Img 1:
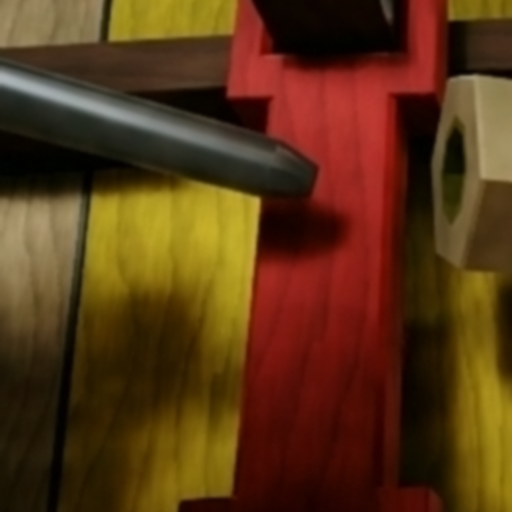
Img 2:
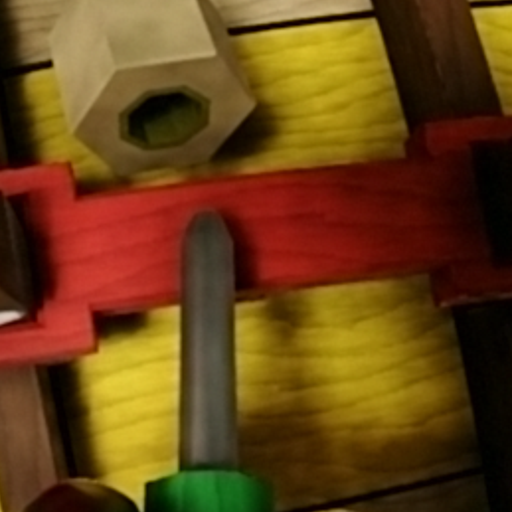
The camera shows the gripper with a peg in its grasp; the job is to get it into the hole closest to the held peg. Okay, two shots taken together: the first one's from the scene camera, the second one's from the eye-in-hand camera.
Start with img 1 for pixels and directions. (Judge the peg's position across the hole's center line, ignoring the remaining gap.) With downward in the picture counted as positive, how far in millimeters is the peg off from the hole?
+3 mm
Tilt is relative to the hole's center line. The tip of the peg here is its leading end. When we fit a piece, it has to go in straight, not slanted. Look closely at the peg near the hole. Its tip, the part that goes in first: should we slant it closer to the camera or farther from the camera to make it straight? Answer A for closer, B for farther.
B
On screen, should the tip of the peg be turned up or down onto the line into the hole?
up
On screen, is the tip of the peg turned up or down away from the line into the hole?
down
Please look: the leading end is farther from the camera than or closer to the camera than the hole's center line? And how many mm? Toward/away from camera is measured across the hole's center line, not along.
Farther, 1 mm
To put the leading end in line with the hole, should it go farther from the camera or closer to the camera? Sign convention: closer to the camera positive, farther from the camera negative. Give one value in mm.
1
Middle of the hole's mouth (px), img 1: x=453, y=170
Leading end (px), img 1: x=315, y=181
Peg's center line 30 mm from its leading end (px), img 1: x=33, y=102
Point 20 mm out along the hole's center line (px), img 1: x=286, y=155
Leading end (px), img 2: x=205, y=216
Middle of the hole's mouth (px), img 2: x=164, y=119
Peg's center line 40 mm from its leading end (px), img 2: x=207, y=502
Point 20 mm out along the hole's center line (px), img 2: x=198, y=230
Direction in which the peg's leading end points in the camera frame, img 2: [0.03, -0.92, 0.38]
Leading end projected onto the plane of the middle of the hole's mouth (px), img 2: x=178, y=127
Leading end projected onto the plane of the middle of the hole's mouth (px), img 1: x=450, y=192
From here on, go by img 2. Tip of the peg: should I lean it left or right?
Left.
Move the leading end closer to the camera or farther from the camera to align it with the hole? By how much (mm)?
Closer, 3 mm
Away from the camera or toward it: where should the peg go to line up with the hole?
Toward it
